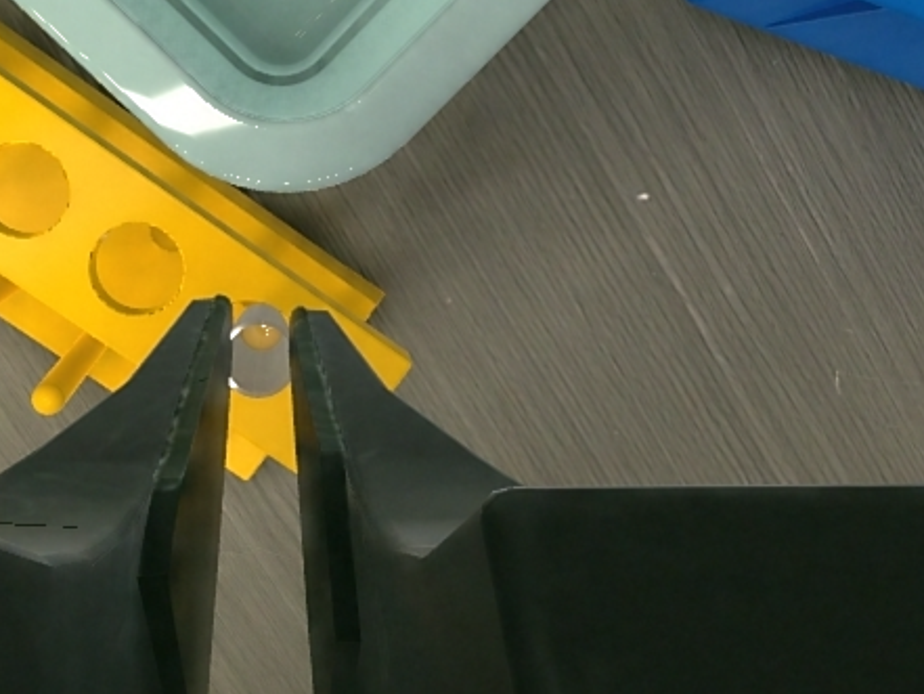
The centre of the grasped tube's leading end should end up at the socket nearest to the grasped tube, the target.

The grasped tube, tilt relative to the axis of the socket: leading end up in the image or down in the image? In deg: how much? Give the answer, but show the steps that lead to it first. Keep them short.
Leading end at (261, 327)
50 mm back along its center line: (260, 345)
If it were straight, that would be at (256, 391)
The difference has a component of 44.8 px up in the image
At about 5.42 px/mm, that's 44.8 / 5.42 = 8.3 mm
Its back end leans asin(8.3 / 50) = 10° that way, so its leading end points down in the image
Final answer: 10 deg down
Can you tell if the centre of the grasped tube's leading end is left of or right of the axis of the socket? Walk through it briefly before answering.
Leading end at (261, 327), socket at (249, 346)
Gap along the axis ≈ 3.5 mm
Pushed straight in, it lands at (262, 324)
Its miss has a component of 13.2 px right
Scale that way ≈ 4.25 px/mm
Offset = 13.2 / 4.25 = 3.1 mm
Final answer: right
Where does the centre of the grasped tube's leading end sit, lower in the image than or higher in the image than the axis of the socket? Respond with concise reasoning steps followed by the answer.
Leading end at (261, 327), socket at (249, 346)
Gap along the axis ≈ 3.5 mm
Pushed straight in, it lands at (262, 324)
Its miss has a component of 22.2 px up in the image
Scale that way ≈ 4.15 px/mm
Offset = 22.2 / 4.15 = 5.3 mm
Final answer: higher
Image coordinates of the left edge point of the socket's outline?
(202, 346)
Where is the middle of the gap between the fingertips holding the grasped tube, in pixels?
(257, 292)
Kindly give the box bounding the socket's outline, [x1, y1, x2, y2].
[202, 301, 294, 390]
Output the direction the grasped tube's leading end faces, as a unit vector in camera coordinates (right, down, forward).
[-0.05, 0.04, 1.00]
